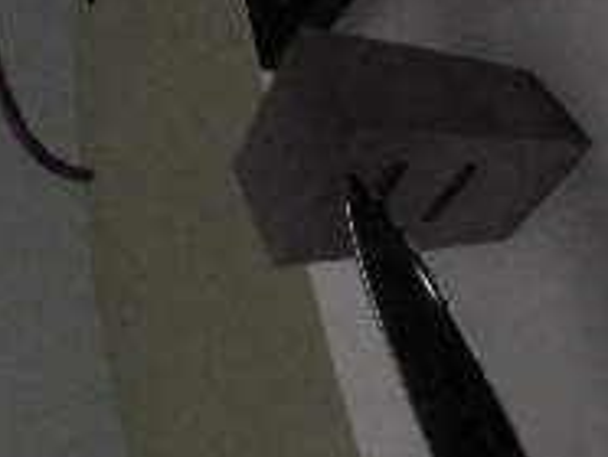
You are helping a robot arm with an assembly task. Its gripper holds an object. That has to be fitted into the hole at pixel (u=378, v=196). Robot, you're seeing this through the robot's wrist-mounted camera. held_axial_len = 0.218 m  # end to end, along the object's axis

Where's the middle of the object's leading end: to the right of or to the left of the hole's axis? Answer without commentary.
Left

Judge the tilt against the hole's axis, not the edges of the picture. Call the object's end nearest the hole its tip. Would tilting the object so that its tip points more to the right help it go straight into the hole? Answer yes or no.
no

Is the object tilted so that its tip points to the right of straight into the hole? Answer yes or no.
yes

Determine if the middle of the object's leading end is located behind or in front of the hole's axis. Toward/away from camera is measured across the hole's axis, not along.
In front

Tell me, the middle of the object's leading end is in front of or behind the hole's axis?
In front

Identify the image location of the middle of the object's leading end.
[347, 178]

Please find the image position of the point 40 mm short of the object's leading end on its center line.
[439, 373]

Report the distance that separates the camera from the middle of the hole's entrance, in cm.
12.5 cm

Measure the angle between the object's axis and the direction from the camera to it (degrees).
53 degrees

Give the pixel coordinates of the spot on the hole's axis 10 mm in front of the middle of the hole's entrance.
[398, 232]

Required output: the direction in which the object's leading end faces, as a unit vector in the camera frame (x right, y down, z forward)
[-0.35, -0.74, 0.57]

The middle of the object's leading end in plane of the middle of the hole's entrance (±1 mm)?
No

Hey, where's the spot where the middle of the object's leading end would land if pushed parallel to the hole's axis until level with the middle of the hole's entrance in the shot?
[336, 158]
